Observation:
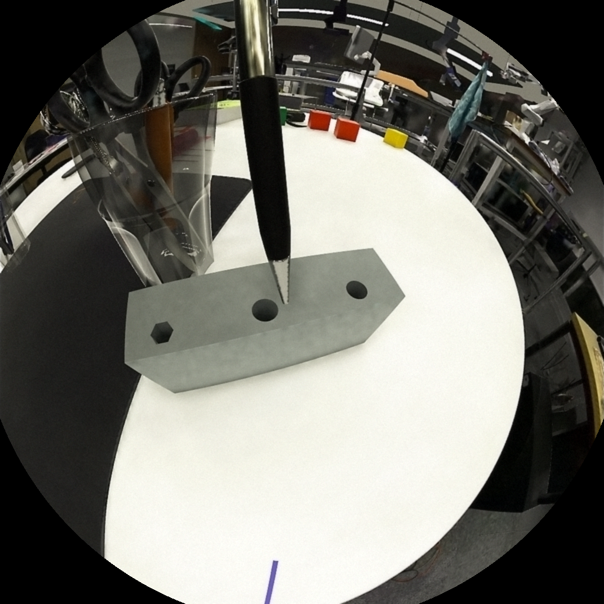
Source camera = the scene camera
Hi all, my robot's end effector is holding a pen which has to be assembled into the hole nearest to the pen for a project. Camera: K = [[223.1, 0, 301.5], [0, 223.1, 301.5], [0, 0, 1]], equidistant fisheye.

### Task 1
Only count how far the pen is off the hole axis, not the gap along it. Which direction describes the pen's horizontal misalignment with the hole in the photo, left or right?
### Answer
Right
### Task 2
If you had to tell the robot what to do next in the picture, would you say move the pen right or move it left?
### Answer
I'd say move it left.
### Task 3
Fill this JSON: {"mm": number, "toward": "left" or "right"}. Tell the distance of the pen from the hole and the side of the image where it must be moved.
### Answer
{"mm": 7.3, "toward": "left"}
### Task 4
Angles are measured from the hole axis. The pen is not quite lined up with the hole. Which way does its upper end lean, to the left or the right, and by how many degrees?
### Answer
To the left, 12°
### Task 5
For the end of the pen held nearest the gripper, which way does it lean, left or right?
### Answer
left
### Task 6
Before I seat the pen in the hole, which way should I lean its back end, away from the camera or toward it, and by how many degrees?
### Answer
Toward the camera, by 12 degrees.
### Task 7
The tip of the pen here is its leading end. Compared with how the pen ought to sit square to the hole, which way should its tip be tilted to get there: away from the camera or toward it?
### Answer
Away from the camera
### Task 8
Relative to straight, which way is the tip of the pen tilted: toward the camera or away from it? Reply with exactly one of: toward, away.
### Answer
toward
